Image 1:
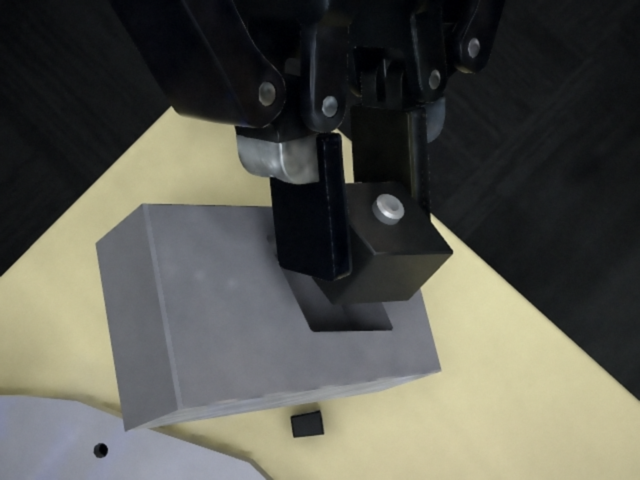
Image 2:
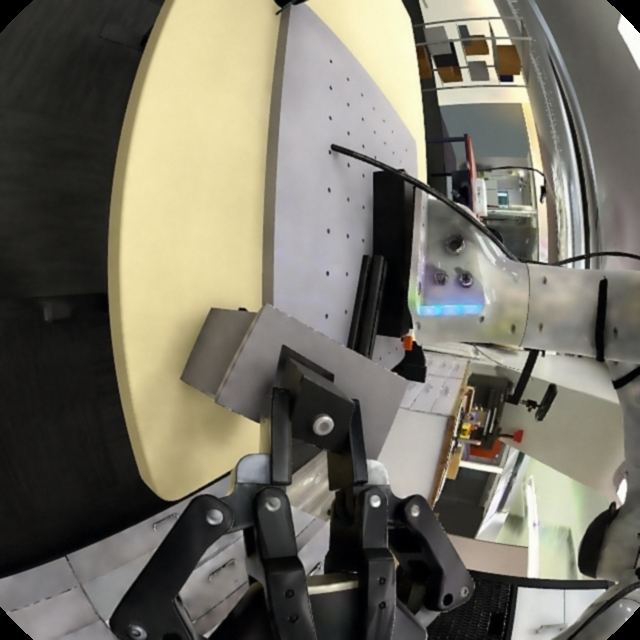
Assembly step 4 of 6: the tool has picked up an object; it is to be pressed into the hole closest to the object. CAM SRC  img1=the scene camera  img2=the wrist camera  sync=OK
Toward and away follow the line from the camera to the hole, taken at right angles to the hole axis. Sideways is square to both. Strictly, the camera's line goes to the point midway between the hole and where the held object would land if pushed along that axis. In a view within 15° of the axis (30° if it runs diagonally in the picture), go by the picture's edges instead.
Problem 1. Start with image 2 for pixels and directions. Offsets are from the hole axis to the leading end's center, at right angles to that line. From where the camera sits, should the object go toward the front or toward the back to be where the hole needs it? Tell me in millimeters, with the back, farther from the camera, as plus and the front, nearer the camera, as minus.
+0.8 mm

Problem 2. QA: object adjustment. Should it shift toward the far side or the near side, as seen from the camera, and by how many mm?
Far side, 0.8 mm

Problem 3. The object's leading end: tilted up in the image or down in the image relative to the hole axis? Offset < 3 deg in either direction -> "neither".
up
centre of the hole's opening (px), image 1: (331, 284)
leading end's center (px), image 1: (345, 270)
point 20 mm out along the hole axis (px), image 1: (377, 261)
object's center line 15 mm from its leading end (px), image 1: (370, 239)
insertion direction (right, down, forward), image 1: [-0.59, 0.34, 0.74]
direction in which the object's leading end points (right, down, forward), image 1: [-0.42, 0.56, 0.71]
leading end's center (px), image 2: (305, 394)
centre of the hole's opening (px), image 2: (304, 389)
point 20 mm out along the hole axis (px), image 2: (318, 394)
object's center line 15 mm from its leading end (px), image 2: (315, 408)
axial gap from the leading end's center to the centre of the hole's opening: 6.4 mm
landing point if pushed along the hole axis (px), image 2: (301, 393)
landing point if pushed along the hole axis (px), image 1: (331, 277)

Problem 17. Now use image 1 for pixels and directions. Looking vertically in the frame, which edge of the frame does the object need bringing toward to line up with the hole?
The bottom edge

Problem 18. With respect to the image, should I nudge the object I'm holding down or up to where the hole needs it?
down
